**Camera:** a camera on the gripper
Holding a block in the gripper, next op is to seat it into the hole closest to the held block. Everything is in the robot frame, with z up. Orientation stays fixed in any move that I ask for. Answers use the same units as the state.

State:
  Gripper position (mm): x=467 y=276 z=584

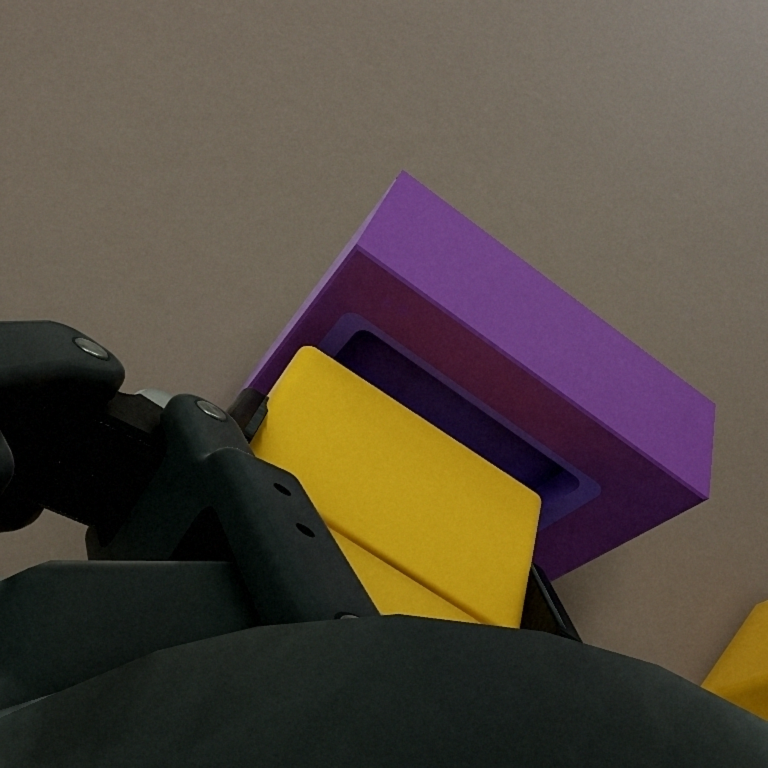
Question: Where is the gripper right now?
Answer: x=467 y=276 z=584
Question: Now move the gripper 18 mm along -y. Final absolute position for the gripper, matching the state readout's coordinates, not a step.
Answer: x=467 y=258 z=584
